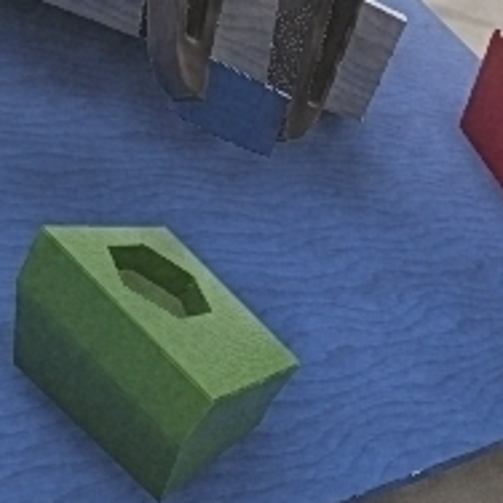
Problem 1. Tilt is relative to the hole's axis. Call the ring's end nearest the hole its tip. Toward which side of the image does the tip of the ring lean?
Right
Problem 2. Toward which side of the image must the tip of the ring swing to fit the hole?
Left
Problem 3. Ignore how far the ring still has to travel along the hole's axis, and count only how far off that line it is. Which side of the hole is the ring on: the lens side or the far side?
the far side
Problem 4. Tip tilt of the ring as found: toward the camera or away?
As found, the tip is tilted 9° toward the camera.
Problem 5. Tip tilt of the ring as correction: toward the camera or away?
As correction, the tip should be tilted 9° away from the camera.
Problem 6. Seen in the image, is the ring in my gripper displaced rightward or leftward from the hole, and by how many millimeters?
Leftward, 4.9 mm
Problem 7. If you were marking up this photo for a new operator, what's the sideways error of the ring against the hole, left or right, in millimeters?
Left, 4.9 mm
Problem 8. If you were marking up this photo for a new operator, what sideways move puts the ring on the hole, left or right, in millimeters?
Right, 4.9 mm
